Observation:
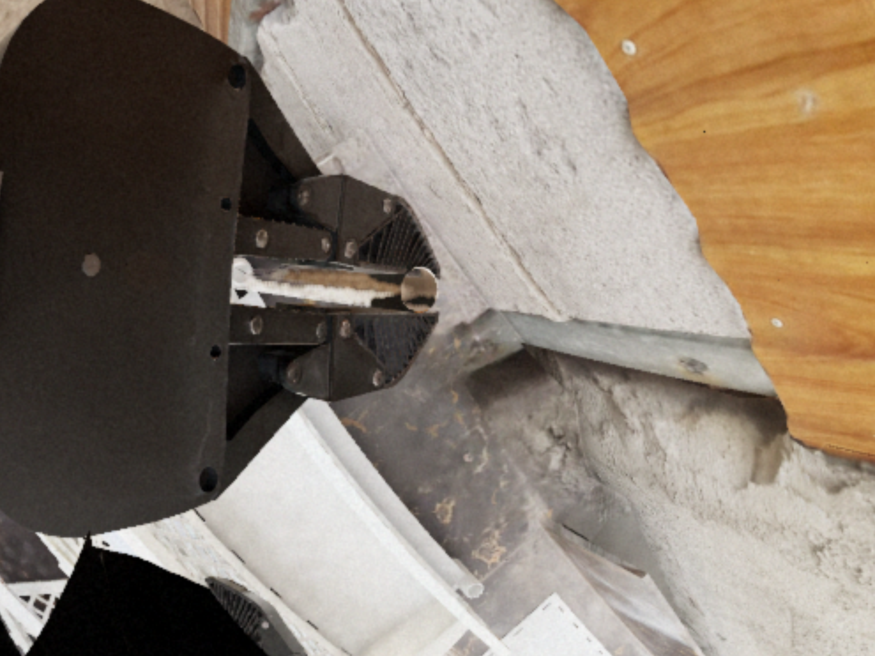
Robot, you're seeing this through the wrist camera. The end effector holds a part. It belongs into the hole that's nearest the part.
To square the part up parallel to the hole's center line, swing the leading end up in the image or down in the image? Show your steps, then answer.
Leading end at (253, 279)
50 mm back along its center line: (271, 281)
If it were straight, that would be at (257, 287)
The difference has a component of 5.1 px up in the image
At about 1.61 px/mm, that's 5.1 / 1.61 = 3.2 mm
Its tail end leans asin(3.2 / 50) = 4° that way, so its leading end points down in the image
Answer: Up
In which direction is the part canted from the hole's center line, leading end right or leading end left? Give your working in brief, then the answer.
Leading end at (253, 279)
50 mm back along its center line: (271, 281)
If it were straight, that would be at (257, 287)
The difference has a component of 14.7 px right
At about 1.51 px/mm, that's 14.7 / 1.51 = 9.7 mm
Its tail end leans asin(9.7 / 50) = 11° that way, so its leading end points left
Answer: Left
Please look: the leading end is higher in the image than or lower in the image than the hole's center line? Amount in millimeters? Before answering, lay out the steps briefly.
Leading end at (253, 279), hole at (241, 275)
Gap along the axis ≈ 7.9 mm
Pushed straight in, it lands at (252, 278)
Its miss has a component of 3.4 px down in the image
Scale that way ≈ 1.39 px/mm
Offset = 3.4 / 1.39 = 2.4 mm
Answer: Lower, 2.4 mm
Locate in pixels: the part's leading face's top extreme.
(252, 268)
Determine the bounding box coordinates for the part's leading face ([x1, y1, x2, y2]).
[243, 268, 263, 290]
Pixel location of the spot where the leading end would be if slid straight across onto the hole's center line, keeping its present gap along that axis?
(241, 276)
